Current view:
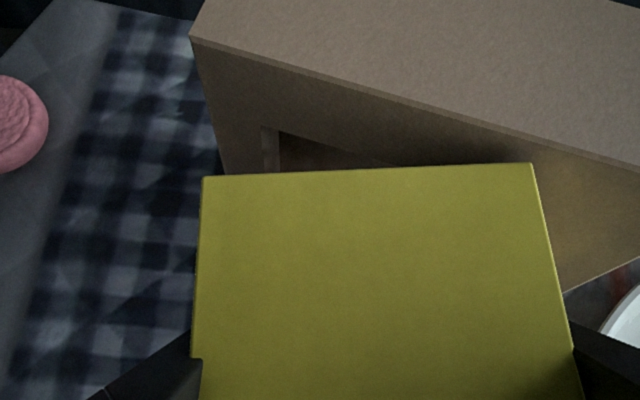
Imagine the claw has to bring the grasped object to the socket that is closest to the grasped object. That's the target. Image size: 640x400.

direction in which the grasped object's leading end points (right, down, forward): [-0.03, -0.91, 0.42]

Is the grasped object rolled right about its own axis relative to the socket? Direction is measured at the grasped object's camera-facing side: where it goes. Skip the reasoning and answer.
no
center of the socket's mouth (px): (372, 215)
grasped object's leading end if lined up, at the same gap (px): (360, 255)
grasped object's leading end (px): (360, 229)
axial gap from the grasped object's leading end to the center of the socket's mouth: 11 mm
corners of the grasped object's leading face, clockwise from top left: (200, 174), (532, 159), (462, 264), (250, 273)
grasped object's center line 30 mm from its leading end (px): (369, 367)

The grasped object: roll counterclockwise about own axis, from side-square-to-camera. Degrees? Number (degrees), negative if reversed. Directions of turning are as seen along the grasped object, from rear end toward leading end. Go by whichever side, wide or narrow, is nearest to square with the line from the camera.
-3

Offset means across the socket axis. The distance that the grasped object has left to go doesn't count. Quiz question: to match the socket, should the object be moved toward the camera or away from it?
Away from it

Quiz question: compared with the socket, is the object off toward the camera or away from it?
Toward it

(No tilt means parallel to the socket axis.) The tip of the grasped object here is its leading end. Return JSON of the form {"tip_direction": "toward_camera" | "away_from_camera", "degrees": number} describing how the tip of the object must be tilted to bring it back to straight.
{"tip_direction": "toward_camera", "degrees": 2}

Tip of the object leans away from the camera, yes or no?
Yes
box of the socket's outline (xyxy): [260, 124, 529, 278]
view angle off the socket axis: 68 deg
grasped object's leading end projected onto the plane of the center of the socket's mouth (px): (373, 186)
